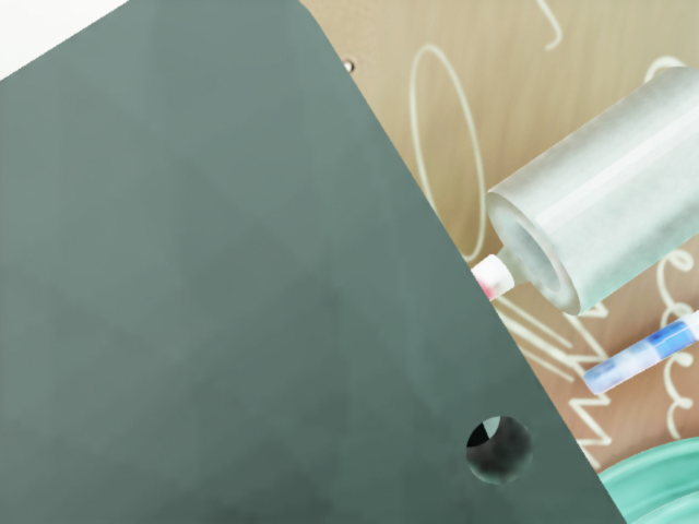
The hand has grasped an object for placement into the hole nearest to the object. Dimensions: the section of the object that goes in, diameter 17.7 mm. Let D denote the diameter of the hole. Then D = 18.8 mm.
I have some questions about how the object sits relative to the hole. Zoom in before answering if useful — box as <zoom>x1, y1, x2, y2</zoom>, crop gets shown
<zoom>480, 190, 610, 320</zoom>
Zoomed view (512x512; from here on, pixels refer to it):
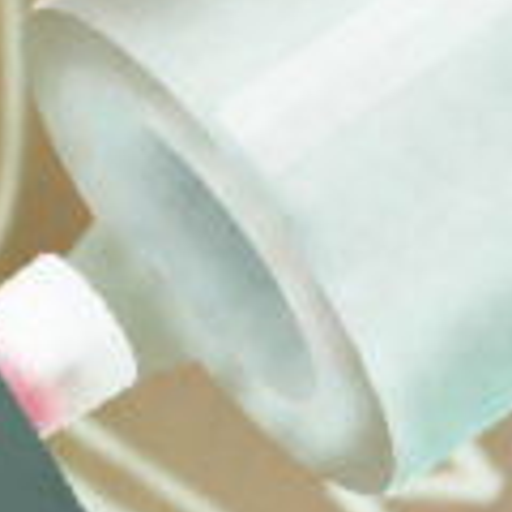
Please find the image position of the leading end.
(87, 319)
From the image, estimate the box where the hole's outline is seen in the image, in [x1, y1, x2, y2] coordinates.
[88, 103, 317, 403]
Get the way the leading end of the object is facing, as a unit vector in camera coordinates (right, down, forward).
[0.83, -0.55, 0.11]
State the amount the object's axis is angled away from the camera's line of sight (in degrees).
74 degrees
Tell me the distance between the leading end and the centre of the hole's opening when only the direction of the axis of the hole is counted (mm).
5.9 mm
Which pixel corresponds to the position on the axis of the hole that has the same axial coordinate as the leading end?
(106, 317)
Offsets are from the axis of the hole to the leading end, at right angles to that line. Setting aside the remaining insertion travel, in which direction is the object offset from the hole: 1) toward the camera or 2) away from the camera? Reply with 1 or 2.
2
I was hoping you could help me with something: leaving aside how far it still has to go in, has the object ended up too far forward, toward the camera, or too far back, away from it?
back
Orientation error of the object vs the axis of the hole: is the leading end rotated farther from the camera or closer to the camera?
Farther
